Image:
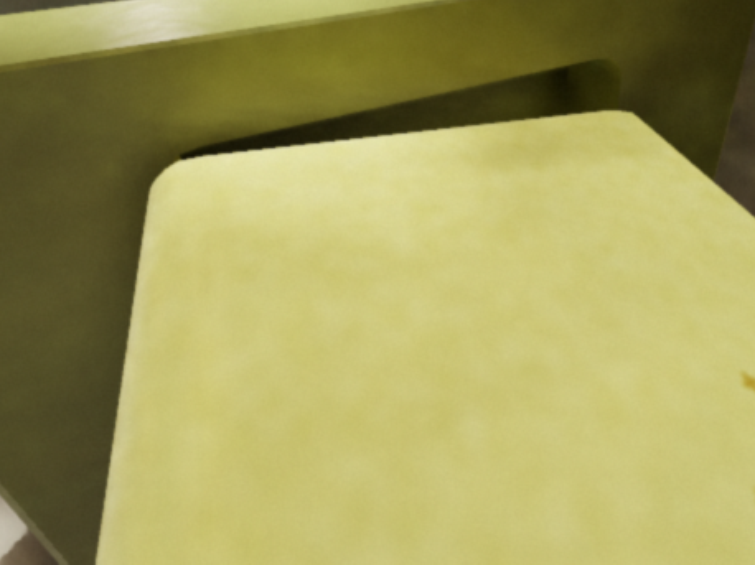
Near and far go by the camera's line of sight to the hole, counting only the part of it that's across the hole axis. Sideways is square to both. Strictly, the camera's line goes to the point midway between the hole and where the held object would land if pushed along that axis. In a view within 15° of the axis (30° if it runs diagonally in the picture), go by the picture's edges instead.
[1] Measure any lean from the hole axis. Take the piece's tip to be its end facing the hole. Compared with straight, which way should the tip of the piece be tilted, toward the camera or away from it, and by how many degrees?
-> Away from the camera, 4°

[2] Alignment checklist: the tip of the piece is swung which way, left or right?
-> right

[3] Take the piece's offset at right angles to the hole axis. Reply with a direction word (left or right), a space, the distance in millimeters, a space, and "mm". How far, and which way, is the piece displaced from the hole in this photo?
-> left 1.6 mm

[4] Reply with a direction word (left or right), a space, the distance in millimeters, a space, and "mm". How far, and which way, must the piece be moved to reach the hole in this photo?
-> right 1.6 mm

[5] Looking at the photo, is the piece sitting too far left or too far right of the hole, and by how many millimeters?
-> Too far left, 1.6 mm

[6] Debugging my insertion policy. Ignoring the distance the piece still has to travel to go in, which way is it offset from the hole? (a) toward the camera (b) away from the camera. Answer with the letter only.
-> a

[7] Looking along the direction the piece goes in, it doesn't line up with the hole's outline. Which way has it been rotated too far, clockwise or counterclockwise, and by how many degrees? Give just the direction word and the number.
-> clockwise 8

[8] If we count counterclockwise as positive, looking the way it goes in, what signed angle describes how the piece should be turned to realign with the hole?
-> 8°

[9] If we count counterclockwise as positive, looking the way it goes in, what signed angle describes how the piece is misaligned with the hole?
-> -8°
